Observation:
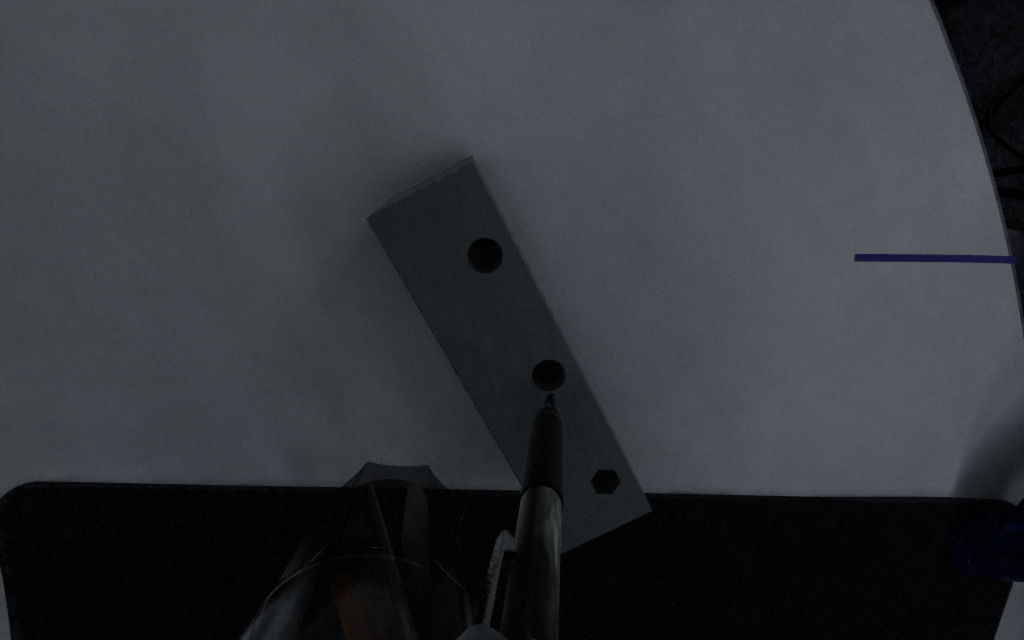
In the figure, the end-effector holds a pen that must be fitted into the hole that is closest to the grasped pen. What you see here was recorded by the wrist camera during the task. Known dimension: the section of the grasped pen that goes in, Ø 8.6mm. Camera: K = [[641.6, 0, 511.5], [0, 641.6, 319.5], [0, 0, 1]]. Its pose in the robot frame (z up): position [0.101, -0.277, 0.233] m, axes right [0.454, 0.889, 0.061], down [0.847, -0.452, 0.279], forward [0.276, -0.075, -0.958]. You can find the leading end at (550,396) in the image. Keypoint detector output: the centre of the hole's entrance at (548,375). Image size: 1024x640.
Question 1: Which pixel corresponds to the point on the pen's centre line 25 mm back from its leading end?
(548,425)
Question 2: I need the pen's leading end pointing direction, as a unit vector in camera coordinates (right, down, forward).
[0.09, -0.19, 0.98]
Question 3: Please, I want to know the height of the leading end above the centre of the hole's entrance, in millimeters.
3.9 mm
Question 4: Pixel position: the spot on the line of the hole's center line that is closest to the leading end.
(550,380)
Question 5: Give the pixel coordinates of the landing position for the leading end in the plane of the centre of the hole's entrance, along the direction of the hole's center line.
(549,391)
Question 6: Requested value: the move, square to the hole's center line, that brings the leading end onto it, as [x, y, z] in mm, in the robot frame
[-4.6, 2.1, 0.0]
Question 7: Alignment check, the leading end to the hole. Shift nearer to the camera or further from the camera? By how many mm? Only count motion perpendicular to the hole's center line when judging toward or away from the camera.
nearer, 4.9 mm
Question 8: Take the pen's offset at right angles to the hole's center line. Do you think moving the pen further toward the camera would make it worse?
No
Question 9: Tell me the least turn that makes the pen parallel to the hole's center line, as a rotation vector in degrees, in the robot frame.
[-5, 9, 0]
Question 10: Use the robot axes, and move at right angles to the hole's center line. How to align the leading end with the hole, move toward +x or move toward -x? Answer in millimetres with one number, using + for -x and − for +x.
4.6
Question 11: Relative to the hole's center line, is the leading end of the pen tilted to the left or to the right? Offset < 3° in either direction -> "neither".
right
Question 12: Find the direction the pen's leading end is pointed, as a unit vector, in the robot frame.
[0.15, 0.09, -0.98]
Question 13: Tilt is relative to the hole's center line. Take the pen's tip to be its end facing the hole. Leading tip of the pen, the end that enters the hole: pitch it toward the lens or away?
Toward the lens
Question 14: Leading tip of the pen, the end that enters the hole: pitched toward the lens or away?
Away
